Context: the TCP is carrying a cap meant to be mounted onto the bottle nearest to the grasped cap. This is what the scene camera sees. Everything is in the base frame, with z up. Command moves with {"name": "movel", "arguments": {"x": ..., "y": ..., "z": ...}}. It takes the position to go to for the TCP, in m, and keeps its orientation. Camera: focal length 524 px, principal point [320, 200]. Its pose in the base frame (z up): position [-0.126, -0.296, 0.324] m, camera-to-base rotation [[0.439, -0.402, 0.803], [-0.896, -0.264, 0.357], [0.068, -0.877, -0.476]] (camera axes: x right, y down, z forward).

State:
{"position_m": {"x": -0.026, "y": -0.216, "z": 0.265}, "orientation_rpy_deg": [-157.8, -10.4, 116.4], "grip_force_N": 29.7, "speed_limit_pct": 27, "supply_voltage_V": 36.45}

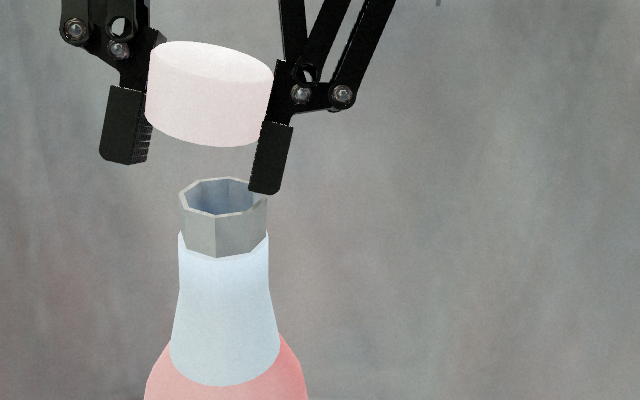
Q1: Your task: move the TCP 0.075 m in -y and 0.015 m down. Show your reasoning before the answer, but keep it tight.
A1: Now at {"x": -0.026, "y": -0.216, "z": 0.265}
Move by {"x": 0.000, "y": -0.075, "z": -0.015}
x: -0.026 + 0.000 = -0.026
y: -0.216 - 0.075 = -0.291
z: 0.265 - 0.015 = 0.250
Answer: {"name": "movel", "arguments": {"x": -0.026, "y": -0.291, "z": 0.250}}

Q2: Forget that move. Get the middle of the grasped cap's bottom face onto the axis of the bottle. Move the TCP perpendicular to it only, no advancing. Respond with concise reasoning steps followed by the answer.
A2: Now at {"x": -0.026, "y": -0.216, "z": 0.265}
Move by {"x": 0.003, "y": -0.003, "z": 0.000}
x: -0.026 + 0.003 = -0.023
y: -0.216 - 0.003 = -0.219
z: 0.265 + 0.000 = 0.265
Answer: {"name": "movel", "arguments": {"x": -0.023, "y": -0.219, "z": 0.265}}

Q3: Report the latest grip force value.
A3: 29.7 N
